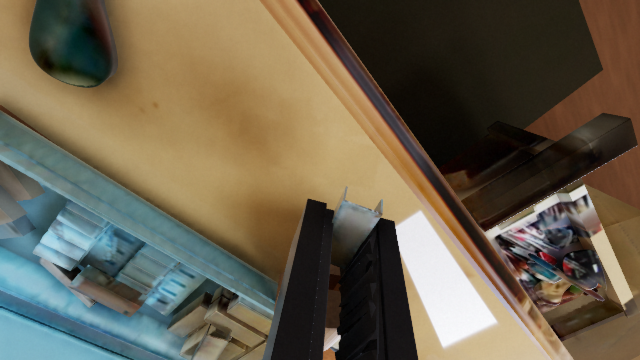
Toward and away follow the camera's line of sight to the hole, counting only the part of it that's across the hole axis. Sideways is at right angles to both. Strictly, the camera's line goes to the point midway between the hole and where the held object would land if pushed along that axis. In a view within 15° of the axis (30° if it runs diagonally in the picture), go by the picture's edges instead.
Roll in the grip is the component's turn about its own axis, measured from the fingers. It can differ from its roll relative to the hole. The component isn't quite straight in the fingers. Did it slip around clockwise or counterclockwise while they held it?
It slipped around clockwise, 7 degrees.

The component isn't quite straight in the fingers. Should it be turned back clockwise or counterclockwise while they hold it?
It should be turned back counterclockwise, 7 degrees.

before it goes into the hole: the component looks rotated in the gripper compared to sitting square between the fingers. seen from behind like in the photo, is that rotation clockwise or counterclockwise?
clockwise

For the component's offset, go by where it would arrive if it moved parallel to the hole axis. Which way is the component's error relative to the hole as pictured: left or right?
Left

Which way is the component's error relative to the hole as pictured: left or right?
Left

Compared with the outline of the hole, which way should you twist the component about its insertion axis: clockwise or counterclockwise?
Twist it counterclockwise.

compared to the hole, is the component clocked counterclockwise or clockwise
clockwise
